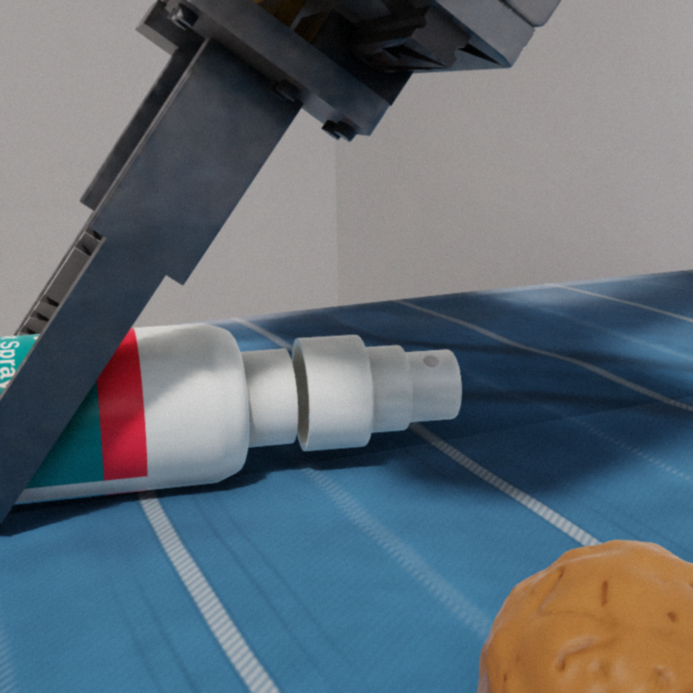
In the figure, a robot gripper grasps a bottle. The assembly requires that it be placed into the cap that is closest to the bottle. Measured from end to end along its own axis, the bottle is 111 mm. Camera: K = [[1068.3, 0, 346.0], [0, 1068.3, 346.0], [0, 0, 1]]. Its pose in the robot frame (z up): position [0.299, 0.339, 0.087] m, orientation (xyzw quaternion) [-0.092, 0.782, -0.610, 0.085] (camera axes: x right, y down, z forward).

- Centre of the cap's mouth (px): (300, 394)
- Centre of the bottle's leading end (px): (287, 395)
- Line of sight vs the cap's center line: 81°
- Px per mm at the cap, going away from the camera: 0.7
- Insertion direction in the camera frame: [0.98, -0.06, 0.19]
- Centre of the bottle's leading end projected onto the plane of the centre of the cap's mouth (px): (300, 395)
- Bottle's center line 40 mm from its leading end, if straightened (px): (98, 408)
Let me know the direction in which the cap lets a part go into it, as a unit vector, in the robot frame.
[-0.90, -0.44, -0.01]
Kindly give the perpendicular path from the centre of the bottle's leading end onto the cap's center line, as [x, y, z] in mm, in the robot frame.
[0.0, 0.1, 0.1]
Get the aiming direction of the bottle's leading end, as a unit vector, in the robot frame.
[-0.87, -0.49, -0.01]
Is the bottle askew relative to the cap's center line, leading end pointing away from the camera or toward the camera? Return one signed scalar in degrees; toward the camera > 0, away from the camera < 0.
-3
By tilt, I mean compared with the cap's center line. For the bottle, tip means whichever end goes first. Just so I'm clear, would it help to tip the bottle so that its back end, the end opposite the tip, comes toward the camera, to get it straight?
No
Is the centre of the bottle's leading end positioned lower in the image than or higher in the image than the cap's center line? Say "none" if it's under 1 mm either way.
none
